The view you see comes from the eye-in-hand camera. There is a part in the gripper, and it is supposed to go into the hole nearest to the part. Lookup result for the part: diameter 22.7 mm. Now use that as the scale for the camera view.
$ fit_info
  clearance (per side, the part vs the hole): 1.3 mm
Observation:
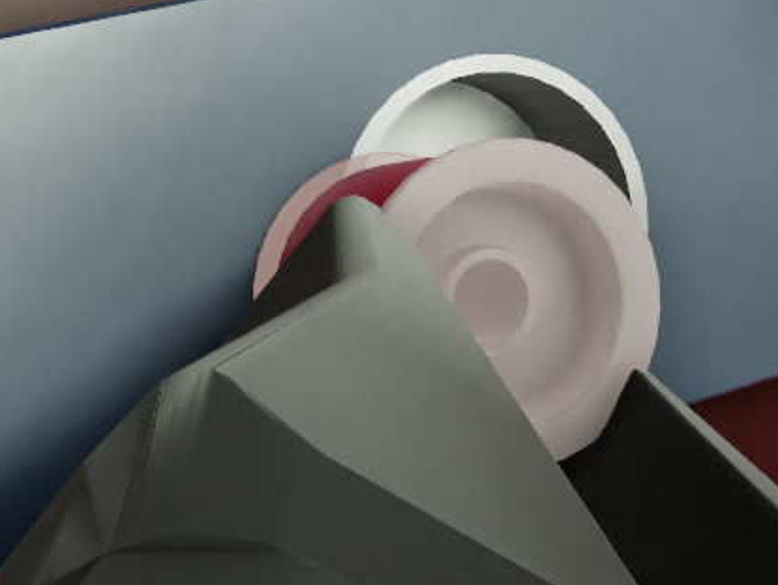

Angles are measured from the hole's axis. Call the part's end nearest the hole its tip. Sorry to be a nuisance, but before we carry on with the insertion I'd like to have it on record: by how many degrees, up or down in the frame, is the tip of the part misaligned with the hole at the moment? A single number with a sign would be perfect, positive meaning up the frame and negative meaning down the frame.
-1.8°

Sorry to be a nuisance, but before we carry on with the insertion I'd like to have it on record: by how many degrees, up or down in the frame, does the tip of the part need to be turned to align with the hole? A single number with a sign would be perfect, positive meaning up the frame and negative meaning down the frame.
+1.8°

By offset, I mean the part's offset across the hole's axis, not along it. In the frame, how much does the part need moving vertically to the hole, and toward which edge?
6.8 mm, toward the top edge

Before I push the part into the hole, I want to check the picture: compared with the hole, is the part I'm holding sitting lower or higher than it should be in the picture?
lower

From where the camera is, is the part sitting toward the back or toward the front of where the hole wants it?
front
